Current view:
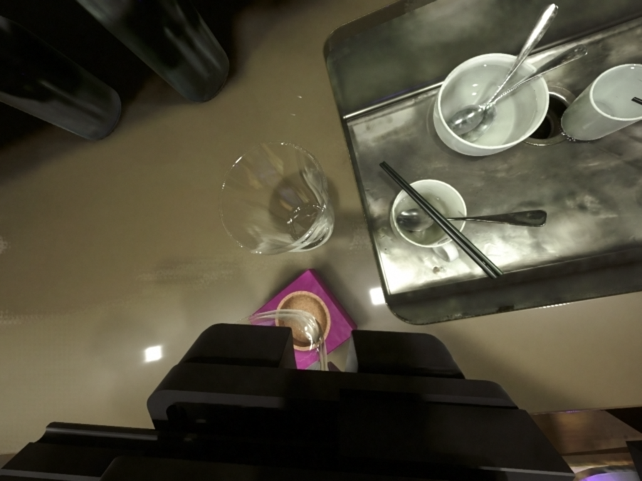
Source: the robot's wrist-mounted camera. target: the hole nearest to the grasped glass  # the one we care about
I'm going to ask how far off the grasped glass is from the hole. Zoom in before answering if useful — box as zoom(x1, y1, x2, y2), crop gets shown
zoom(270, 270, 370, 370)
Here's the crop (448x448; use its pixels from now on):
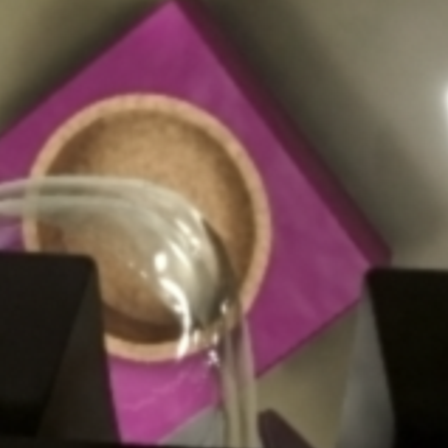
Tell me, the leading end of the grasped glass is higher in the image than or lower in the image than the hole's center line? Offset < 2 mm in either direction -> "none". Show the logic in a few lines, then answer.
Leading end at (127, 284), hole at (143, 225)
Gap along the axis ≈ 30.8 mm
Pushed straight in, it lands at (168, 245)
Its miss has a component of 18.7 px toward the bottom of the picture
Scale that way ≈ 4.26 px/mm
Offset = 18.7 / 4.26 = 4.4 mm
So: lower
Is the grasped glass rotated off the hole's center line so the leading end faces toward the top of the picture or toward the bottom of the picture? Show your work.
Leading end at (127, 284)
10 mm back along its center line: (114, 302)
If it were straight, that would be at (111, 299)
The difference has a component of 2.6 px toward the bottom of the picture
At about 5.18 px/mm, that's 2.6 / 5.18 = 0.5 mm
Its tail end leans asin(0.5 / 10) = 3° that way, so its leading end points toward the top of the picture
So: up
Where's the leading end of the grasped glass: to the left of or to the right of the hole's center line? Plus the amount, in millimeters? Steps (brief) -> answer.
Leading end at (127, 284), hole at (143, 225)
Gap along the axis ≈ 30.8 mm
Pushed straight in, it lands at (168, 245)
Its miss has a component of 26.0 px to the right
Scale that way ≈ 3.98 px/mm
Offset = 26.0 / 3.98 = 6.5 mm
So: 6.5 mm right
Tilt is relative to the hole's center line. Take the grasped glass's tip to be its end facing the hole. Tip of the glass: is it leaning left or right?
Left.
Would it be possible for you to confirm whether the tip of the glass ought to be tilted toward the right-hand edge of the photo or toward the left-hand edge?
It ought to be tilted toward the right-hand edge.
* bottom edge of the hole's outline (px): (141, 344)
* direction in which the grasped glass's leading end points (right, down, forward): [0.16, 0.06, 0.98]
